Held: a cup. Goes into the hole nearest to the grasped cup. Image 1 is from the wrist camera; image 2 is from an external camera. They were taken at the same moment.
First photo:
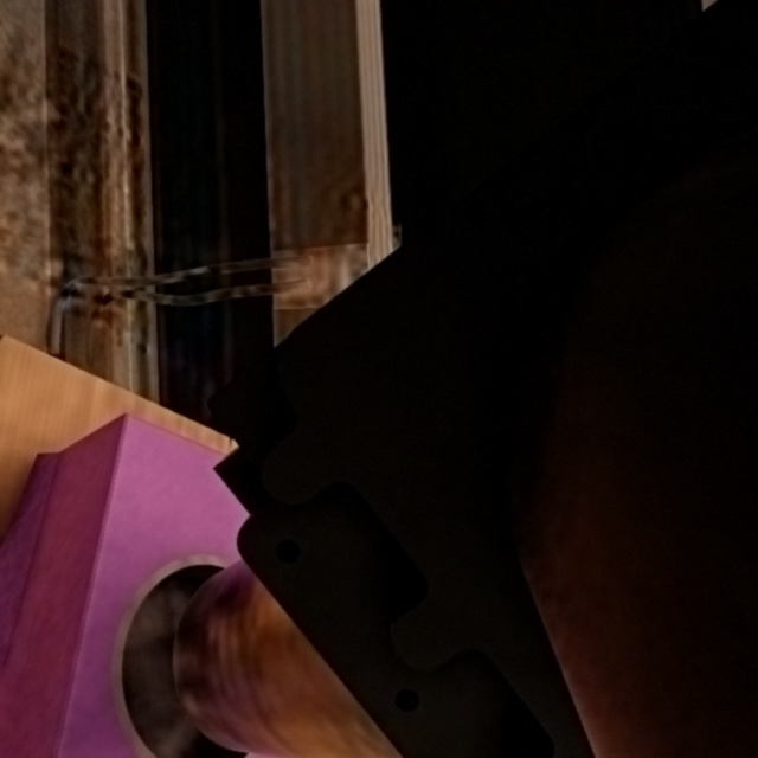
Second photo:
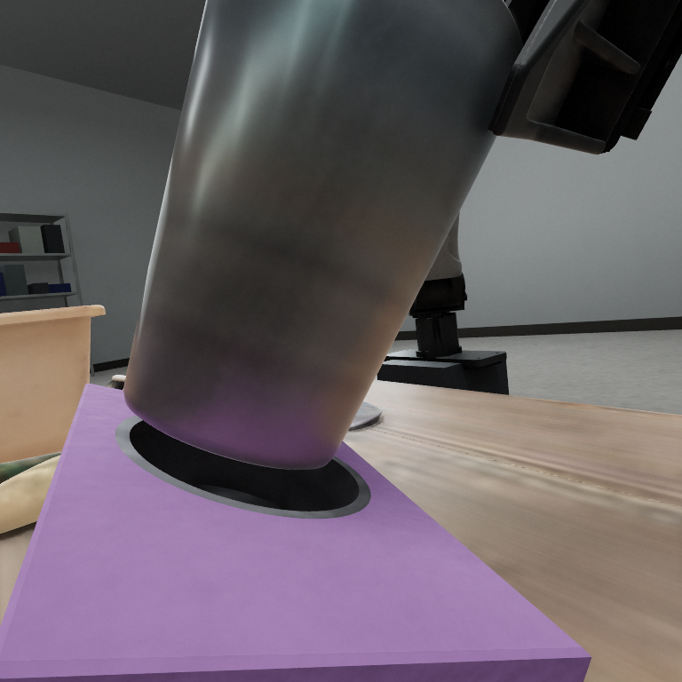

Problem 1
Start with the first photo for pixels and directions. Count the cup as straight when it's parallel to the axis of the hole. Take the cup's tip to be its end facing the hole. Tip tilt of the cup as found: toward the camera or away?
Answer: As found, the tip is tilted 3° away from the camera.

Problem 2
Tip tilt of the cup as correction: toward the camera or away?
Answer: As correction, the tip should be tilted 3° toward the camera.

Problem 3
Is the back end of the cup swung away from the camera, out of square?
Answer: No

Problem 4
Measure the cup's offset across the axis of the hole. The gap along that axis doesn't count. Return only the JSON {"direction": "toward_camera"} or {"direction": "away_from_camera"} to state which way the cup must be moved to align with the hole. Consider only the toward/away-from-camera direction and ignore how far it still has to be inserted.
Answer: {"direction": "toward_camera"}

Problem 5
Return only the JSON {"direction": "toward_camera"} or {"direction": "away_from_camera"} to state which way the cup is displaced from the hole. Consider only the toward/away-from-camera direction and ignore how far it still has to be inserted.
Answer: {"direction": "away_from_camera"}

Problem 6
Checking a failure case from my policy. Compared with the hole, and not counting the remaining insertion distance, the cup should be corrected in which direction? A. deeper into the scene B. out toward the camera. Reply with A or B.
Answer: B
